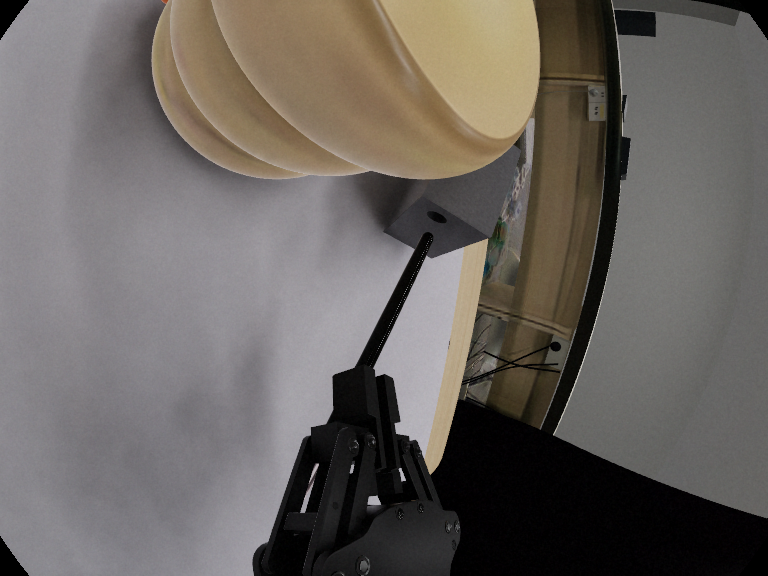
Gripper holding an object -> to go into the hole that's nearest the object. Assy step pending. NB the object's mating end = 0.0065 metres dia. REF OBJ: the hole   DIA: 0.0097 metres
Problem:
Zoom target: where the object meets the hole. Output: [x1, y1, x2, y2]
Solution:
[390, 190, 500, 300]
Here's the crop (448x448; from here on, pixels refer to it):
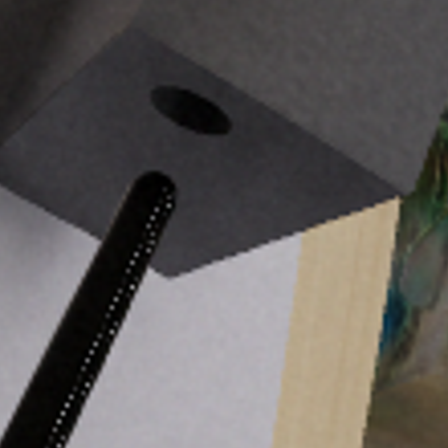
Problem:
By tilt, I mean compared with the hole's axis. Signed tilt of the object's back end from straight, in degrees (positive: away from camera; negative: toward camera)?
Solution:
-8°
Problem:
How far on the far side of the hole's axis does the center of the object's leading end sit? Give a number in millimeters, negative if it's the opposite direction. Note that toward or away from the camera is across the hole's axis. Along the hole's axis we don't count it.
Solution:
6
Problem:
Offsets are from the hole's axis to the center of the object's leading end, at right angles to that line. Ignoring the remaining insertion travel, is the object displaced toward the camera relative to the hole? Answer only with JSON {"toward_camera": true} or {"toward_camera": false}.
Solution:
{"toward_camera": false}
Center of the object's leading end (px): [162, 176]
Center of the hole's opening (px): [190, 111]
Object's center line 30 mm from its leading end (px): [51, 406]
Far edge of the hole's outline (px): [183, 127]
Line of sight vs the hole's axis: 66°
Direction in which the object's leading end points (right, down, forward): [0.43, -0.86, 0.27]
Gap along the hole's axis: 6 mm
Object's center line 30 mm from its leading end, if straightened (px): [51, 415]
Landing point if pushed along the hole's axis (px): [182, 132]
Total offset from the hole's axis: 6 mm
